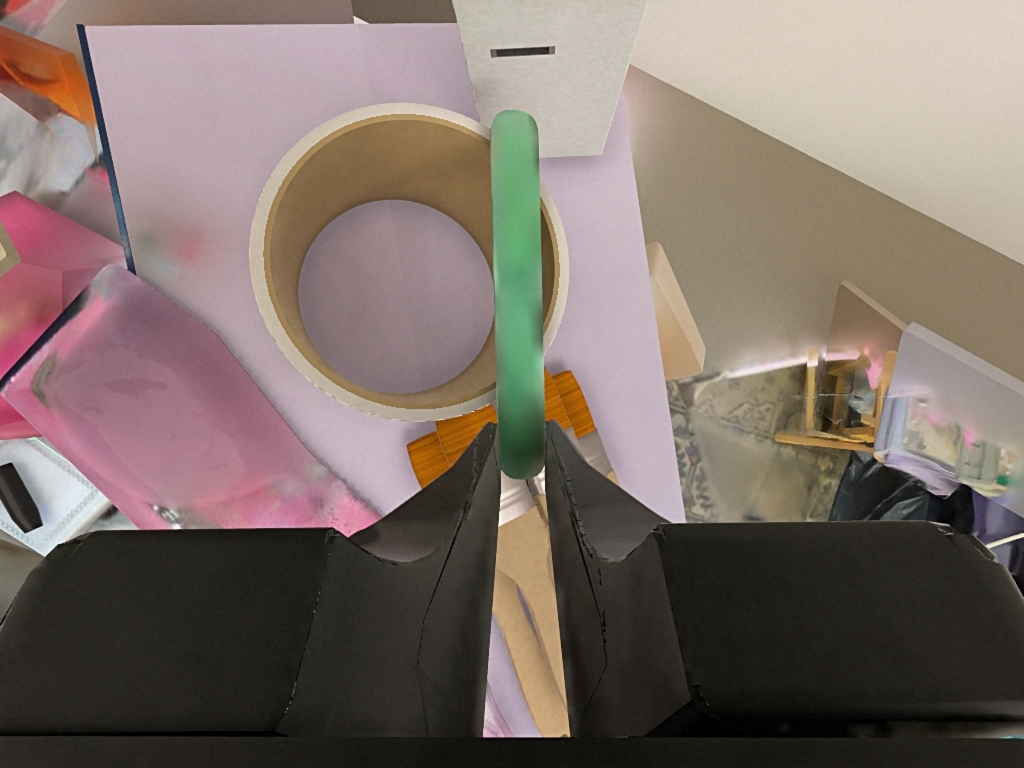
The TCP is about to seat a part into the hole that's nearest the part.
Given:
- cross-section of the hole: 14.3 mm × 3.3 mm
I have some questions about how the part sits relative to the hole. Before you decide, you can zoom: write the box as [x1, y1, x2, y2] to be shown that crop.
[370, 0, 700, 330]
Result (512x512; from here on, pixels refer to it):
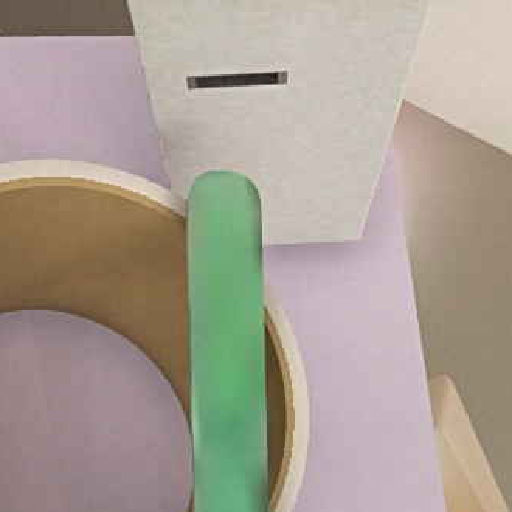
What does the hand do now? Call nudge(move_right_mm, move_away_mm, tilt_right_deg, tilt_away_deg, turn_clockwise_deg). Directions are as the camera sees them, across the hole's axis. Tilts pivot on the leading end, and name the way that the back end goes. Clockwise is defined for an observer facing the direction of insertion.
nudge(2.8, 0.4, 0, 0, -14)
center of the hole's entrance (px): (237, 80)
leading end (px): (223, 173)
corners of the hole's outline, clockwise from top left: (195, 77), (278, 72), (278, 83), (196, 87)
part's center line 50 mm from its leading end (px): (229, 462)
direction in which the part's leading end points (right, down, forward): [-0.02, -1.00, -0.03]
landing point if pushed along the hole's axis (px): (220, 80)
